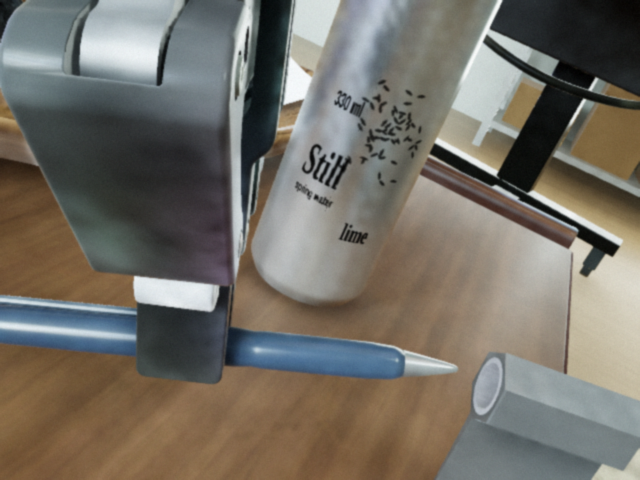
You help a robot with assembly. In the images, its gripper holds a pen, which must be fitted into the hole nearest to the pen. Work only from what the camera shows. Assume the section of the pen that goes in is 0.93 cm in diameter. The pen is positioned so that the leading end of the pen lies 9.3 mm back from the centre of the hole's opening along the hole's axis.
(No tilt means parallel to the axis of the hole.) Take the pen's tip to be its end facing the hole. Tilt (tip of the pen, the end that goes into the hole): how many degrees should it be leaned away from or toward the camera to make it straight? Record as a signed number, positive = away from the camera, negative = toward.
5°

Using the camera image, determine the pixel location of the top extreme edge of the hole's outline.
(494, 362)

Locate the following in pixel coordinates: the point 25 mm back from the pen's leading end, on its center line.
(365, 359)

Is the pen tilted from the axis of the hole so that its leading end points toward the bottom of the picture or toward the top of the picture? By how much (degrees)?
14° up

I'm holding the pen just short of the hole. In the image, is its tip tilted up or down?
Up

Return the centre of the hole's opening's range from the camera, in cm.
18.3 cm

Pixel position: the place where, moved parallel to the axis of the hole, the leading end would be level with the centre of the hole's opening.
(490, 380)

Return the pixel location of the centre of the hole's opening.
(487, 385)

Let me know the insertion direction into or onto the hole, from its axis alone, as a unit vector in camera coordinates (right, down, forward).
[0.93, 0.34, 0.10]

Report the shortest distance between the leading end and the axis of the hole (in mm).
1.7

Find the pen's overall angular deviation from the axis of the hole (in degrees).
14
